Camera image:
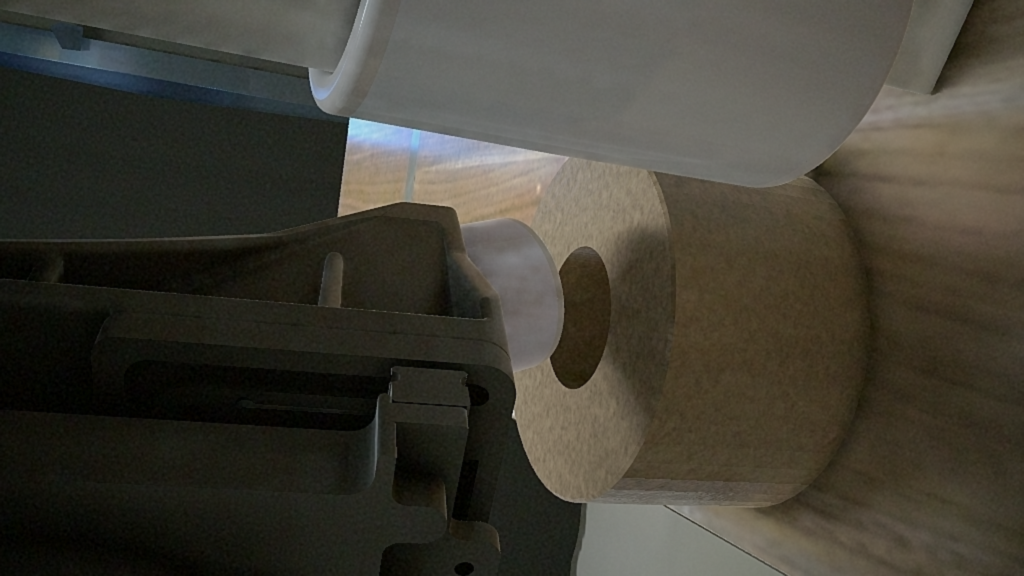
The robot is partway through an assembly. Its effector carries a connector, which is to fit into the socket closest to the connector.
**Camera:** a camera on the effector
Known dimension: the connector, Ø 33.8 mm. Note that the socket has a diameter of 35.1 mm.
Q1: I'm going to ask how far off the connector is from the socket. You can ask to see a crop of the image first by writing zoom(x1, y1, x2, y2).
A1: zoom(410, 100, 770, 460)
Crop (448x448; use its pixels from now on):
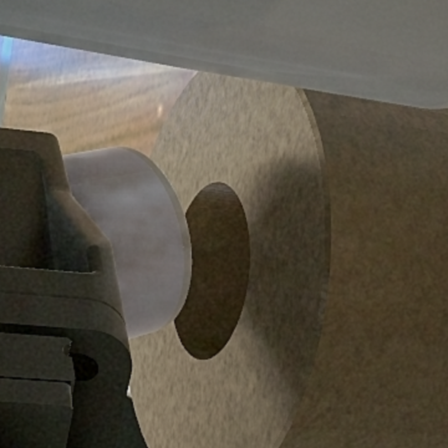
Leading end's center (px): (134, 239)
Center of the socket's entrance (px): (207, 270)
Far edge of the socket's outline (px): (171, 265)
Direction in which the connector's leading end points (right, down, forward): [0.81, -0.18, 0.56]
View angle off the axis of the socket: 64.3°
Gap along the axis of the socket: 22.3 mm
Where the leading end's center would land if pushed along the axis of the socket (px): (245, 251)
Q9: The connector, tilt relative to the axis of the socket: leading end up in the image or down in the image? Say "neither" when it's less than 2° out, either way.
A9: Up
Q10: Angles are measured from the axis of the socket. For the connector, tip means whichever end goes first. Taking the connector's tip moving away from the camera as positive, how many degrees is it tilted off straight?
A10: 13.8°
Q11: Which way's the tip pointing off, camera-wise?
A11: Away from the camera.
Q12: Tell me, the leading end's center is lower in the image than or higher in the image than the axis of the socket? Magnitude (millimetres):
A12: 4.4 mm higher
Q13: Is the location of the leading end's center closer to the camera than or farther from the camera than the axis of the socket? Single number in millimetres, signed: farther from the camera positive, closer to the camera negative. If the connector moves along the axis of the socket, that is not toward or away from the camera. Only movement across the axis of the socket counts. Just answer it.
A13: -15.3
